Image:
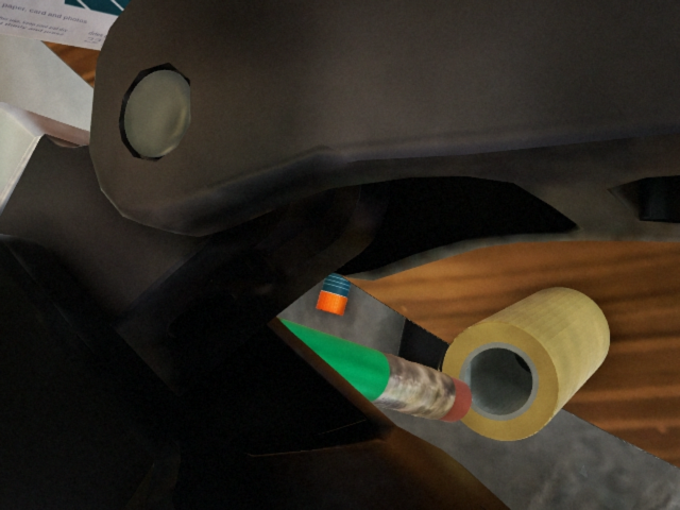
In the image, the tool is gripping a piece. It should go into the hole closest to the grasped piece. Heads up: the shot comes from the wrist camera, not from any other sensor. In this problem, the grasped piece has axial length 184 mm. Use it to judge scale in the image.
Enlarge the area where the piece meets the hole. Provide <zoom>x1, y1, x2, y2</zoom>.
<zoom>360, 230, 640, 510</zoom>
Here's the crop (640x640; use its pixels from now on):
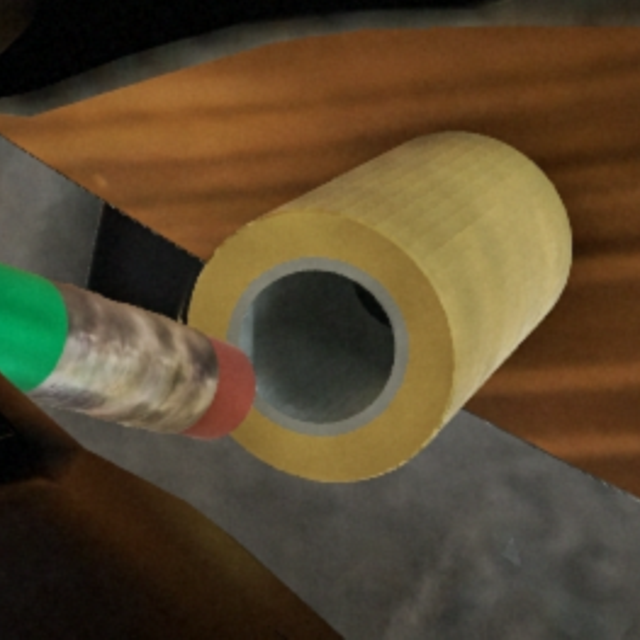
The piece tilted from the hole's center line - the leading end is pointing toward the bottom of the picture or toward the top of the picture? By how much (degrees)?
21° down
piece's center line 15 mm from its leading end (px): [106, 361]
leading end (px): [218, 392]
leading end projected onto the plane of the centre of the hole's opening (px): [305, 330]
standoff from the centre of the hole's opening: 22.8 mm
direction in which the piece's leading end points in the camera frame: [0.68, 0.28, 0.67]
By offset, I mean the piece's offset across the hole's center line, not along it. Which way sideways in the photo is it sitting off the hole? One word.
left
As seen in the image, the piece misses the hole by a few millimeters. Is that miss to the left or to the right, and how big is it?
To the left, 1.1 mm
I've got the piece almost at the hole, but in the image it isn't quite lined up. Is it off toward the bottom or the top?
top
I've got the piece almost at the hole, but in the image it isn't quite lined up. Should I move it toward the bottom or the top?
bottom
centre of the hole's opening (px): [316, 347]
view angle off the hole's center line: 23°
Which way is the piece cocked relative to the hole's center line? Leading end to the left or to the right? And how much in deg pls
17° right
